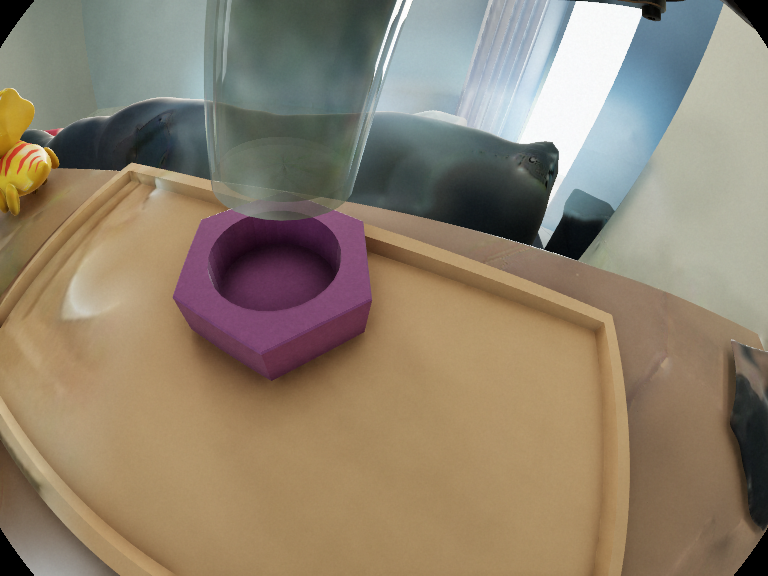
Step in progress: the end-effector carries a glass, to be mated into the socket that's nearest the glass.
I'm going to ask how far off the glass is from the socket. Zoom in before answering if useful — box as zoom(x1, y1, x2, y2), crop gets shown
zoom(60, 0, 510, 450)
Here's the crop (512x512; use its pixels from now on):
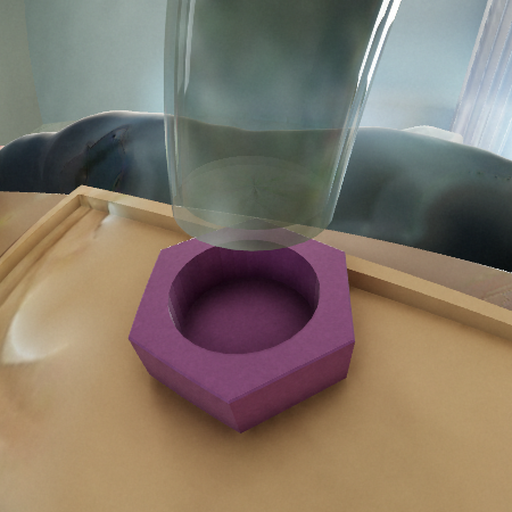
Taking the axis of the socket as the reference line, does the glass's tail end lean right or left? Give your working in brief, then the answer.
Bottom at [253, 199]
50 mm back along its center line: [270, 63]
If it were straight, that would be at [254, 63]
The difference has a component of 15.2 px right
At about 3.37 px/mm, that's 15.2 / 3.37 = 4.5 mm
Its tail end leans asin(4.5 / 50) = 5° that way, so its bottom points left
So: Right
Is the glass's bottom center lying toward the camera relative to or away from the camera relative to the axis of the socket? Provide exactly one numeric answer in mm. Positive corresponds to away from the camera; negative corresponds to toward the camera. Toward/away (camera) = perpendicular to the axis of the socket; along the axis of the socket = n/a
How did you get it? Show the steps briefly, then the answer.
Bottom at [253, 199], socket at [242, 288]
Gap along the axis ≈ 37.2 mm
Pushed straight in, it lands at [257, 272]
Its miss has a component of 13.7 px away from the camera
Scale that way ≈ 1.65 px/mm
Offset = 13.7 / 1.65 = 8.3 mm
So: 8.3
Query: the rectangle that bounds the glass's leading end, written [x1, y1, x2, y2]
[172, 164, 333, 250]
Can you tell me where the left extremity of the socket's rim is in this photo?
[167, 298]
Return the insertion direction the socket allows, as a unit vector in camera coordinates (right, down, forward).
[-0.17, 0.61, 0.77]
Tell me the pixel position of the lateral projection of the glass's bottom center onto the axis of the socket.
[235, 213]
